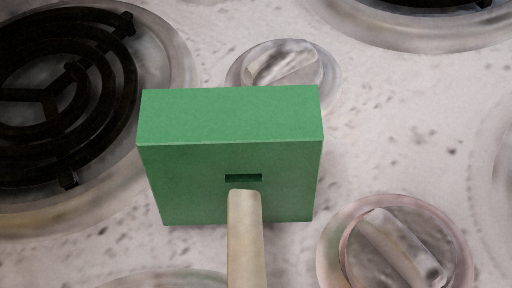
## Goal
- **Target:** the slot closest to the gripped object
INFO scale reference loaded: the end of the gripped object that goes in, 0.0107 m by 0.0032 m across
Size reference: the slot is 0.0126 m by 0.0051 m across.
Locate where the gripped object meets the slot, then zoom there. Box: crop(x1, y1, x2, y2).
crop(160, 128, 320, 288)
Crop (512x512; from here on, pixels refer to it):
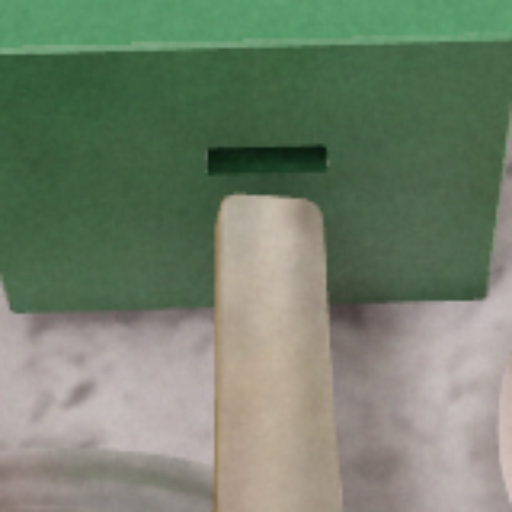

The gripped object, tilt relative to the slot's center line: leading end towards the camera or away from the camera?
Towards

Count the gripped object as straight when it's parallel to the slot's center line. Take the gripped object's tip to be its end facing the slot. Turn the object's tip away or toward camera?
away

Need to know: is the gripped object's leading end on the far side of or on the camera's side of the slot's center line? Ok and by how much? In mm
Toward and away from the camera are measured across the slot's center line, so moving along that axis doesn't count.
Camera's side, 2.4 mm

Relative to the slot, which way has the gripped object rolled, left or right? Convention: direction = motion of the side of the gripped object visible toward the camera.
Right

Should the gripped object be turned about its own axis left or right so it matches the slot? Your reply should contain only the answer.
Left

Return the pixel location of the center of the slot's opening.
(266, 160)

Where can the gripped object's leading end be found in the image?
(269, 203)

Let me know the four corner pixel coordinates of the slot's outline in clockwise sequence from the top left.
(204, 148), (327, 145), (327, 171), (207, 175)

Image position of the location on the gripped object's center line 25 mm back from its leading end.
(269, 445)

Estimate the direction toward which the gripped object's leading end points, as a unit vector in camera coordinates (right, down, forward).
[-0.01, -0.85, 0.52]

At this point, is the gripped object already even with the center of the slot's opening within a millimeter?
No

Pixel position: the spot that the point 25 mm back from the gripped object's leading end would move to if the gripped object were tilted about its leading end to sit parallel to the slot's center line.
(271, 437)

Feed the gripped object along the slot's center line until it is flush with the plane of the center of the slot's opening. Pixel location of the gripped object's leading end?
(268, 148)
